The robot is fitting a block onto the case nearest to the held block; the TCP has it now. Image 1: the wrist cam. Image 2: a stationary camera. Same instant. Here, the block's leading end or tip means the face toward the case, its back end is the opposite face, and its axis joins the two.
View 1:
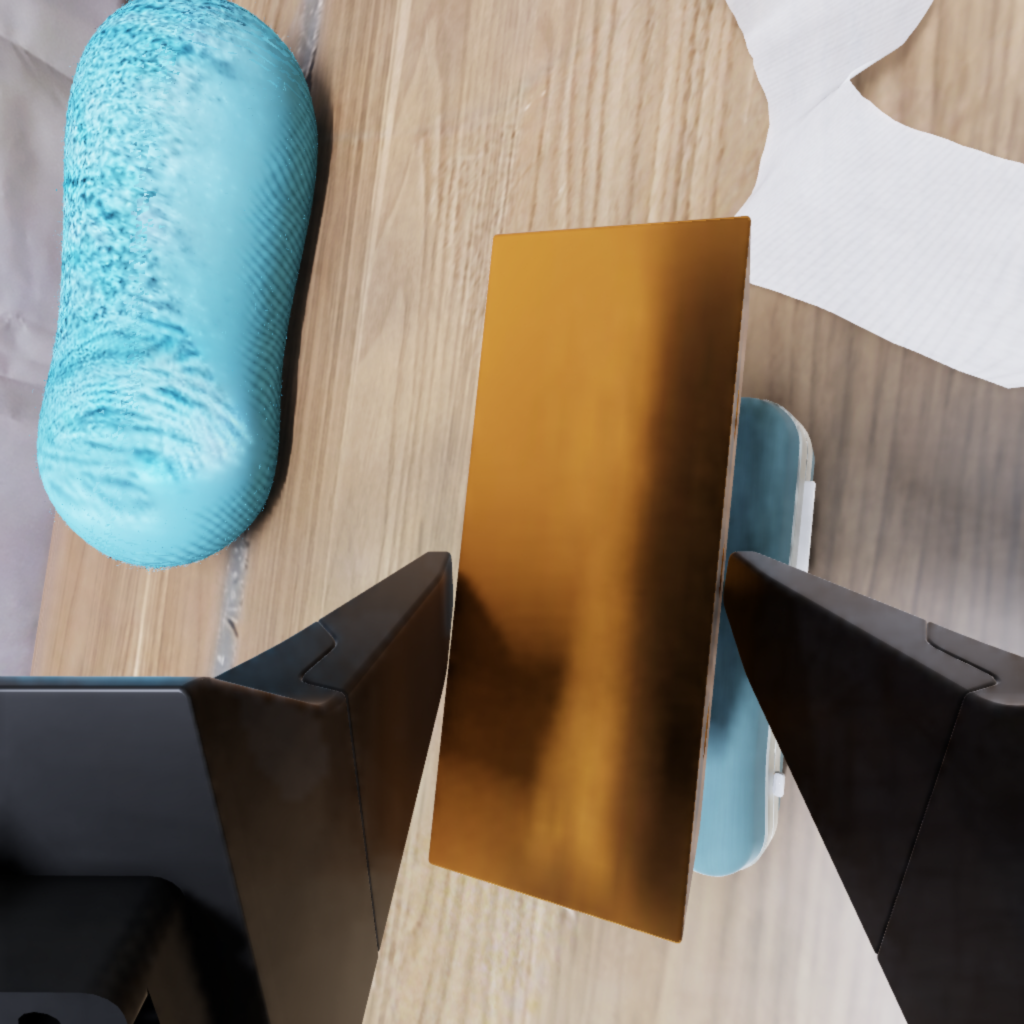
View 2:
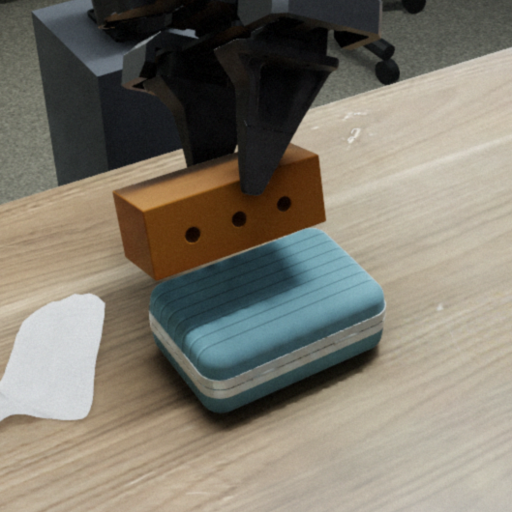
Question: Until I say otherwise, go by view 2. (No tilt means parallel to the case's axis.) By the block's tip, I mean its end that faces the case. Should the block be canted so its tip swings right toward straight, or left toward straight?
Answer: Left
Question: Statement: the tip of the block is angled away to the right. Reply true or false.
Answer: true
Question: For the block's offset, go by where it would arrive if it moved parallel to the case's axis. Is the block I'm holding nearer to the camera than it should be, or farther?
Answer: It's farther than it should be.
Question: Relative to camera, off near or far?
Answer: Far
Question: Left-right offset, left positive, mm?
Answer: 21 mm
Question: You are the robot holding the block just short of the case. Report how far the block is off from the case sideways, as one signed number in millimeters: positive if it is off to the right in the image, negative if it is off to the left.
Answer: -21 mm
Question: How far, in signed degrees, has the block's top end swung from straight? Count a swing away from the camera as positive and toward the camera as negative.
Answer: +14.1°
